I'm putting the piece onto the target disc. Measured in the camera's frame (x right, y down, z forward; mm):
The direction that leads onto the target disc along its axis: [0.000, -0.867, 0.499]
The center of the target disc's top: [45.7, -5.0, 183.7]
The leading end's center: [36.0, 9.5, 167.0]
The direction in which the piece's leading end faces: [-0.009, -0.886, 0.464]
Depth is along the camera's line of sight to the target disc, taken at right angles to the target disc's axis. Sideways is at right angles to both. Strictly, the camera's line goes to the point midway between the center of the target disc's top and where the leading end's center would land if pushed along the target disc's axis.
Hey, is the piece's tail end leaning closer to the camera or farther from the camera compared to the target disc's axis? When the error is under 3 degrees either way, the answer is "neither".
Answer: neither
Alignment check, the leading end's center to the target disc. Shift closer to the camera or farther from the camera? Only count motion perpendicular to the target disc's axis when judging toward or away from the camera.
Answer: Farther
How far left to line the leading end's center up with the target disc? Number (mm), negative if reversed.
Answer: -7.5
